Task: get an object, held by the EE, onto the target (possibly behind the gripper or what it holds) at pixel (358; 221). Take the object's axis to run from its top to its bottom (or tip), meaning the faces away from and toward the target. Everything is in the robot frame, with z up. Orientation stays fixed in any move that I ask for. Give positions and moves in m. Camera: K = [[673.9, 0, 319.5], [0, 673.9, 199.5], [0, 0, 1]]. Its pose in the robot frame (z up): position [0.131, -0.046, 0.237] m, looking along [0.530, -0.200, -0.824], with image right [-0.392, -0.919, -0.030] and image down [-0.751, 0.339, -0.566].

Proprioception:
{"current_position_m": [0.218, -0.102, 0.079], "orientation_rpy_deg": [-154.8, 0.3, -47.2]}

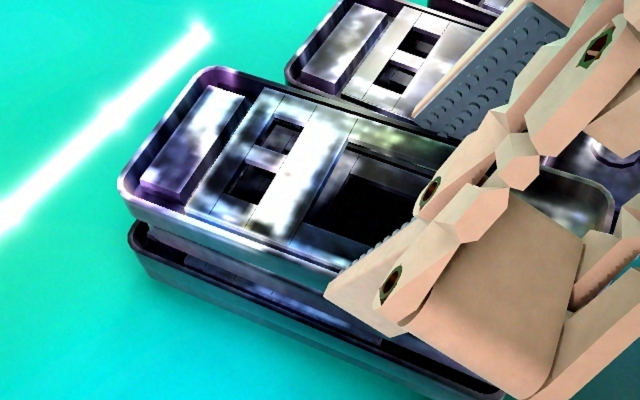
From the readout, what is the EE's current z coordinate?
0.079

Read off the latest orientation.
[-154.8, 0.3, -47.2]

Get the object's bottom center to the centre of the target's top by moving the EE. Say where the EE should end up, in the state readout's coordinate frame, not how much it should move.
[0.223, -0.104, 0.067]
